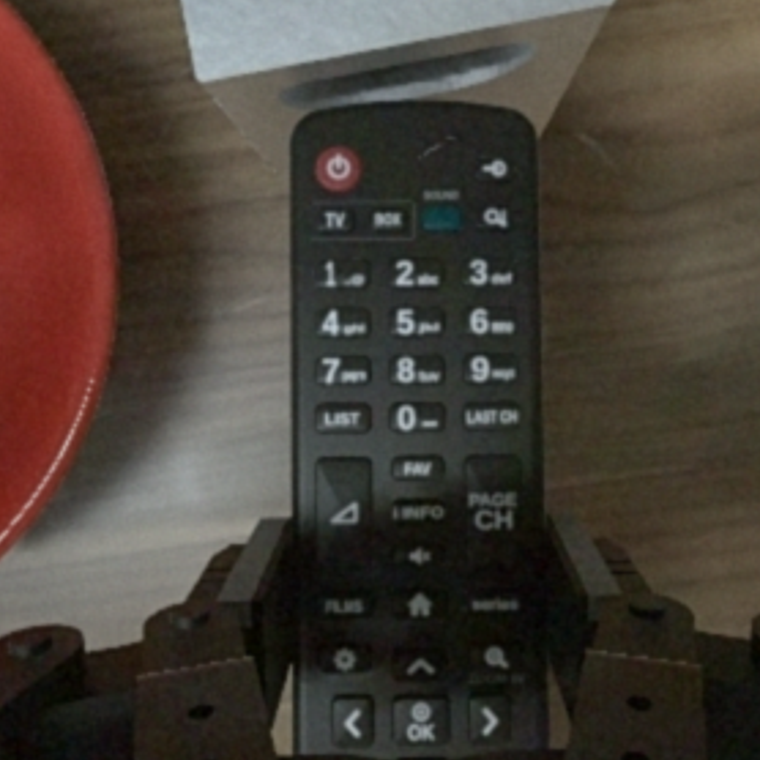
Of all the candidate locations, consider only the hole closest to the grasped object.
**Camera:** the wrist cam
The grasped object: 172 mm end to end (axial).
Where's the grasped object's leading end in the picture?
(414, 106)
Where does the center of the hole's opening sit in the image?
(407, 81)
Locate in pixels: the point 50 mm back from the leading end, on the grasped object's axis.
(417, 377)
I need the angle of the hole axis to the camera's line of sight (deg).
72 degrees
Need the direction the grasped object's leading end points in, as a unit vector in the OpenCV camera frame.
[-0.01, -1.00, 0.00]
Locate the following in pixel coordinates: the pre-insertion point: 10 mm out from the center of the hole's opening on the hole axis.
(418, 136)
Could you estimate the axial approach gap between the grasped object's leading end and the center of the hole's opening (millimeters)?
4.0 mm
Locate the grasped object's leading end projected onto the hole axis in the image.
(411, 103)
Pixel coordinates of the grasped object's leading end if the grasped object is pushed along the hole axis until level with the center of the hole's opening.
(409, 85)
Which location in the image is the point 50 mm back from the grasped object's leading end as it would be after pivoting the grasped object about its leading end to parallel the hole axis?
(465, 372)
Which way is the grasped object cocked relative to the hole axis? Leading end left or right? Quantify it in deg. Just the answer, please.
Right, 10 degrees
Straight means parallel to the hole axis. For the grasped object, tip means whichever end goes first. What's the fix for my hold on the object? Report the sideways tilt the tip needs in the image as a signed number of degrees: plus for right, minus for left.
-10°
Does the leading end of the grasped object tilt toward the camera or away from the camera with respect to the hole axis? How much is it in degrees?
Away, 1 degree
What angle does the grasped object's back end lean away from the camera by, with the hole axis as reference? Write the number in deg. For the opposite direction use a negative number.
-1
